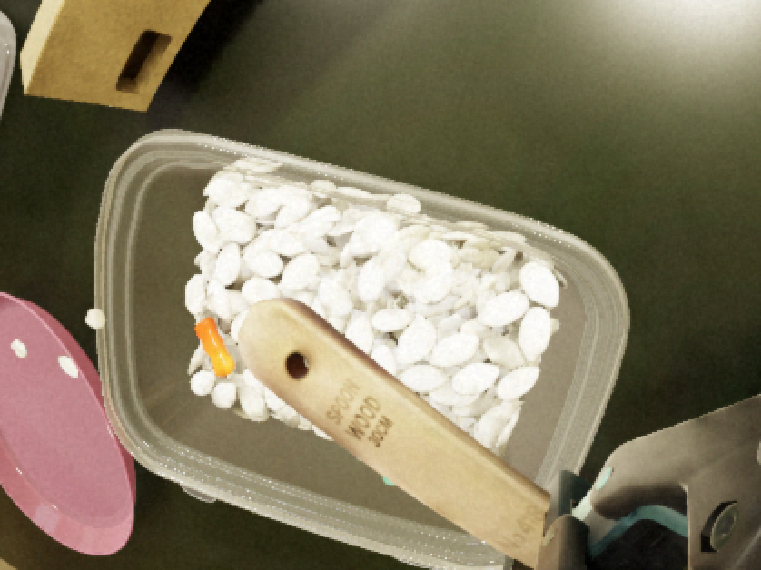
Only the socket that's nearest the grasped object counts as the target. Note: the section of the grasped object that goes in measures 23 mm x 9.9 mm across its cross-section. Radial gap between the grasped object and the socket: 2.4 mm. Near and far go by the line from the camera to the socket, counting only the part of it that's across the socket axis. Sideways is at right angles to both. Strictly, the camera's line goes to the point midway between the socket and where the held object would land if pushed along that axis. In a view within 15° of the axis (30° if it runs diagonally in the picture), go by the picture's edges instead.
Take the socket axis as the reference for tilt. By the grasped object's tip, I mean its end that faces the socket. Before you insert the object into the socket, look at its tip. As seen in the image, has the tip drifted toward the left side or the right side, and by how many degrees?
The left side, 15 degrees

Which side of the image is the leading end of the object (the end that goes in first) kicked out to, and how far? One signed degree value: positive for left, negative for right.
15°

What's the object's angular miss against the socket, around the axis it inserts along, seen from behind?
9 degrees clockwise

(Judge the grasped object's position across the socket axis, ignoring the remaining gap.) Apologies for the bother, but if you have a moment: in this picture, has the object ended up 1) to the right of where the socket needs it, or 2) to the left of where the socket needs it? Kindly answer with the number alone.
2

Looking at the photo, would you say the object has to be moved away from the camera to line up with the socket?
Yes
